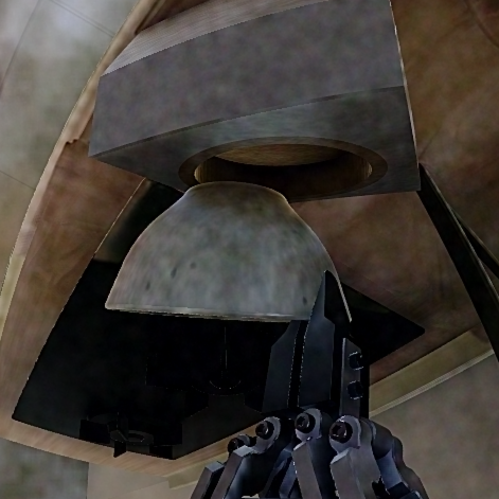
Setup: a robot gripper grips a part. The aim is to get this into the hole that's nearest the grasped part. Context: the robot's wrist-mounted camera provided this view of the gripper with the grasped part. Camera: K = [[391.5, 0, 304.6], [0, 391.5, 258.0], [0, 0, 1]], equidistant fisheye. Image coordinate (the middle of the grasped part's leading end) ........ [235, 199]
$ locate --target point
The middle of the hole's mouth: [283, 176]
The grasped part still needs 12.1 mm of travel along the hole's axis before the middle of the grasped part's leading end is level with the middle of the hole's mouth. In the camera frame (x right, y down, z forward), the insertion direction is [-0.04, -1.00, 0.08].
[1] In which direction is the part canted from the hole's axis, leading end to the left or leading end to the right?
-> Right

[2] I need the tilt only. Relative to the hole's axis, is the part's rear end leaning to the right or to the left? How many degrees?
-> Left, 5°

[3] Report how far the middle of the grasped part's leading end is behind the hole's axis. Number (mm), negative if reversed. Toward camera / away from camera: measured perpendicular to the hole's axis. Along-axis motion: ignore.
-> -2.0

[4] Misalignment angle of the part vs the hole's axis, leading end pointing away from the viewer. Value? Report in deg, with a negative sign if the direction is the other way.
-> 5

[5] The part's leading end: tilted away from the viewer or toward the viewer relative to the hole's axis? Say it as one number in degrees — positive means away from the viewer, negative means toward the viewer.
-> 5

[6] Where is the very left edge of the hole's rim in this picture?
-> [195, 178]

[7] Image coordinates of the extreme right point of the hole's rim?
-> [368, 176]

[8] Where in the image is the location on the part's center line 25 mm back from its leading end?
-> [231, 250]

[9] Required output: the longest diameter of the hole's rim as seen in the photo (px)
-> 177 px

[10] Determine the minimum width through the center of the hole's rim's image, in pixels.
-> 53 px

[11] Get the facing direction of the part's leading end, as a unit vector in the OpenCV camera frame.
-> [0.03, -0.98, 0.17]

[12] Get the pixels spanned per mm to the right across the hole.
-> 2.0

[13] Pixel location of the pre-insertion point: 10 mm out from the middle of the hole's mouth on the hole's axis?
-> [283, 195]

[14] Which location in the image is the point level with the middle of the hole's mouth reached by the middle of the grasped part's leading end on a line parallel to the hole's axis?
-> [235, 175]
